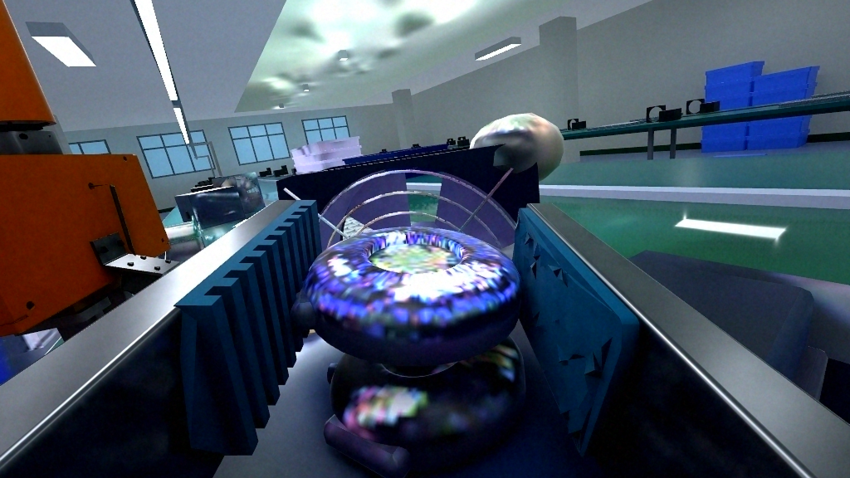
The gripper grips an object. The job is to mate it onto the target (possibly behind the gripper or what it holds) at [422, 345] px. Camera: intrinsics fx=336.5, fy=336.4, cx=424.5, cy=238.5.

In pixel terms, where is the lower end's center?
[414, 300]
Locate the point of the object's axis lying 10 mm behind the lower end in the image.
[414, 259]
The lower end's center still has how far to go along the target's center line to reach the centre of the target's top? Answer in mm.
11.8 mm
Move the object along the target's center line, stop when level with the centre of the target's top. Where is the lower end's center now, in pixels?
[422, 346]
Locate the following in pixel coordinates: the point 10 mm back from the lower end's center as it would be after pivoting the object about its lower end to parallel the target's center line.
[406, 258]
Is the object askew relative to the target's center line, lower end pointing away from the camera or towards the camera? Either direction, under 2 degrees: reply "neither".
Away
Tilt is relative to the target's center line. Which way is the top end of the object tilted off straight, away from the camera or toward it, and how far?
Toward the camera, 6 degrees
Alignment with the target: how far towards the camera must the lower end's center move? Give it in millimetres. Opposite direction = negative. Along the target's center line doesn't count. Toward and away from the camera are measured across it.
-0.4
